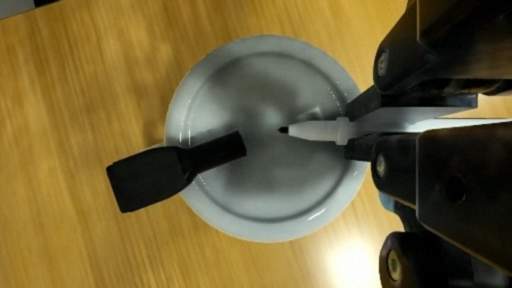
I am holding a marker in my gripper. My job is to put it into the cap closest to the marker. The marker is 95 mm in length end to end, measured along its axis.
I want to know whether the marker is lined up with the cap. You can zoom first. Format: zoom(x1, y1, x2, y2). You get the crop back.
zoom(210, 60, 360, 210)
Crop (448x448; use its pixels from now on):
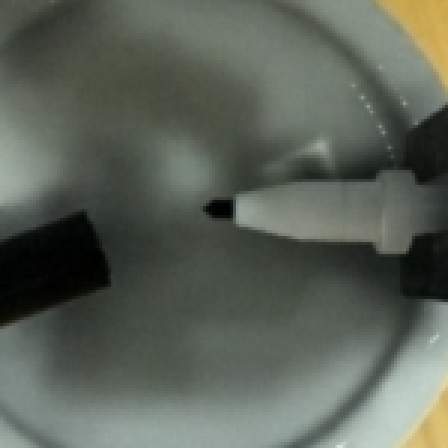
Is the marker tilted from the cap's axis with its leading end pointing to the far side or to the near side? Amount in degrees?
8° to the far side
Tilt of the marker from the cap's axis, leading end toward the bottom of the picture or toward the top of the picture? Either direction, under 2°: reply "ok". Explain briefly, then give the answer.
Leading end at [201, 208]
20 mm back along its center line: [369, 211]
If it were straight, that would be at [354, 151]
The difference has a component of 60.7 px toward the bottom of the picture
At about 8.28 px/mm, that's 60.7 / 8.28 = 7.3 mm
Its tail end leans asin(7.3 / 20) = 21° that way, so its leading end points toward the top of the picture
Answer: up
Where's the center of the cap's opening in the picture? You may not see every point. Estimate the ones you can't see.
[99, 246]
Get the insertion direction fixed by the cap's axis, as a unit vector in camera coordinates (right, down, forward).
[-0.94, 0.35, 0.00]
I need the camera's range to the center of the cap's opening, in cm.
9.4 cm
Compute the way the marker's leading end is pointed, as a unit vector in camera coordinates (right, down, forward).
[-0.99, -0.02, 0.11]
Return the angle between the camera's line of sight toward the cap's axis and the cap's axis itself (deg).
88
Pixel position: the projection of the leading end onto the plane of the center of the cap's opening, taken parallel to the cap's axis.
[100, 246]
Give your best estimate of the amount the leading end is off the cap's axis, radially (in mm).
3.6
